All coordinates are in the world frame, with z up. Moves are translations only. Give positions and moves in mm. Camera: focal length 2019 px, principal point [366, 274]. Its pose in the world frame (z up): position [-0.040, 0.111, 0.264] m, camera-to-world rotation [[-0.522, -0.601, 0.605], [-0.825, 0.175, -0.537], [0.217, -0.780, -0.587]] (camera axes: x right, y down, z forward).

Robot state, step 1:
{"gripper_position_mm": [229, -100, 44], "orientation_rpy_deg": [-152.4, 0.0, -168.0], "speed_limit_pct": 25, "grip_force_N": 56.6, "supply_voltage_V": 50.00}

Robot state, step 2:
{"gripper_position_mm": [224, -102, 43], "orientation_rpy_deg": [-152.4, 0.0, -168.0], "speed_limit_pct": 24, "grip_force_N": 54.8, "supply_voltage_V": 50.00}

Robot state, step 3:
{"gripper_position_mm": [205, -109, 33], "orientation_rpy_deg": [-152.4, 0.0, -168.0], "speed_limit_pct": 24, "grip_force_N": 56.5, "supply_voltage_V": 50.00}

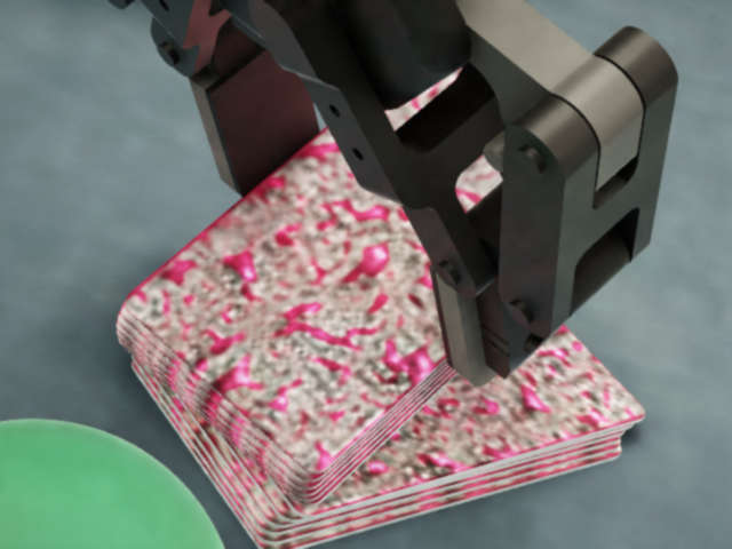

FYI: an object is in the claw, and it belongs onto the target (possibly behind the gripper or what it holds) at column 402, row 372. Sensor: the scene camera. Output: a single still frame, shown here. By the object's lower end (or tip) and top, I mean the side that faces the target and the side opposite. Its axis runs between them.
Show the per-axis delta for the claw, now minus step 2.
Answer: [-19, -7, -10]
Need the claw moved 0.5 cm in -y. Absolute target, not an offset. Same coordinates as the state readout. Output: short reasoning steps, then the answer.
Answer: Now at [205, -109, 33]
Move by [0, -5, 0]
x: 205 + 0 = 205
y: -109 - 5 = -114
z: 33 + 0 = 33
Final answer: [205, -114, 33]
